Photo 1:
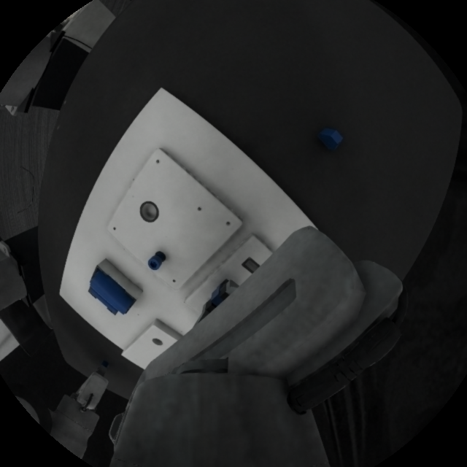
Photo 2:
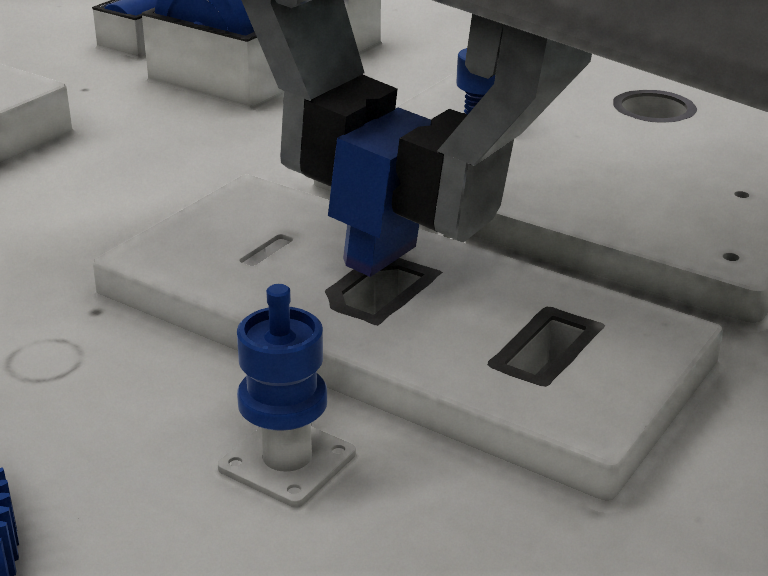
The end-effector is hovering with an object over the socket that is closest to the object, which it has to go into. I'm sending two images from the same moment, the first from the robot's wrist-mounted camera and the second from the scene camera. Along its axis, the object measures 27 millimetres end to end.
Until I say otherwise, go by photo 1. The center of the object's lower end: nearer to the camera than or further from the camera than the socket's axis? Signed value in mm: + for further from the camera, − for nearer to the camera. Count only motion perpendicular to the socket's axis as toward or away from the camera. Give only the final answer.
-0.1
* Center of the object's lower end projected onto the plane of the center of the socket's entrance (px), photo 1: (224, 288)
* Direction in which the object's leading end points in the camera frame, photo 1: [0.00, -0.21, 0.98]
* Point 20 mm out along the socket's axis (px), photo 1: (229, 300)
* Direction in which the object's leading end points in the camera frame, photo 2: [-0.12, 0.85, 0.52]
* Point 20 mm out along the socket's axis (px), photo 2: (379, 196)

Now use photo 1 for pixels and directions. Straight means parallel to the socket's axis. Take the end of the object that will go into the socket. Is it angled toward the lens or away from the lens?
Away from the lens

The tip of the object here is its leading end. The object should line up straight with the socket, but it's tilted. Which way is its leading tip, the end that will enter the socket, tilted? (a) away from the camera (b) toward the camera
a
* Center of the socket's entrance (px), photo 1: (229, 289)
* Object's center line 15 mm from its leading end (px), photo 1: (223, 297)
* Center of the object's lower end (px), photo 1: (224, 290)
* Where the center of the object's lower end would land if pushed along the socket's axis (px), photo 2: (377, 270)
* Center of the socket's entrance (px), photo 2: (378, 286)
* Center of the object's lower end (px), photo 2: (377, 254)
